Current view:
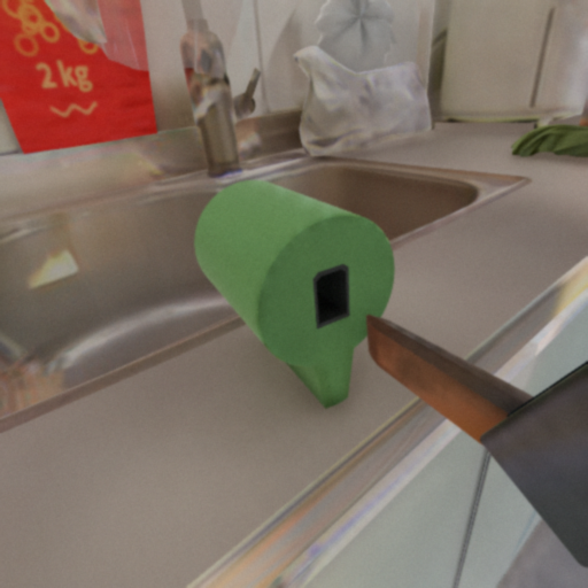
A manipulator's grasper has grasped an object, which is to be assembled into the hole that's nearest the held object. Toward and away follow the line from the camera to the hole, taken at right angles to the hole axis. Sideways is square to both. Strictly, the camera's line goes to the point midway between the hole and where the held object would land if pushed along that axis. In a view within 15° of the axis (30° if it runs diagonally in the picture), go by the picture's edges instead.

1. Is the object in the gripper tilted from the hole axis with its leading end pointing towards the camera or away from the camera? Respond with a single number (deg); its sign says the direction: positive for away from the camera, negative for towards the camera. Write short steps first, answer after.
If it were straight, the object would be seen about 51° from end-on
It's seen about 46° from end-on
Its rear end leans 51 - 46 = 5° towards the camera, so its leading end points away from the camera
Final answer: +5
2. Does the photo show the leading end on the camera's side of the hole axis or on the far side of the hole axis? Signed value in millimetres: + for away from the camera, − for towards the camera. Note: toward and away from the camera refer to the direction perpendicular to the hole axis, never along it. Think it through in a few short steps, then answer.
Leading end at (367, 331), hole at (332, 296)
Gap along the axis ≈ 18.3 mm
Pushed straight in, it lands at (330, 304)
Its miss has a component of 3.3 px away from the camera
Scale that way ≈ 2.31 px/mm
Offset = 3.3 / 2.31 = 1.4 mm
Final answer: +1.4
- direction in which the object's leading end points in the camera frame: [-0.46, -0.31, 0.83]
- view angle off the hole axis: 43 degrees
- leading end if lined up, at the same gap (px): (369, 322)
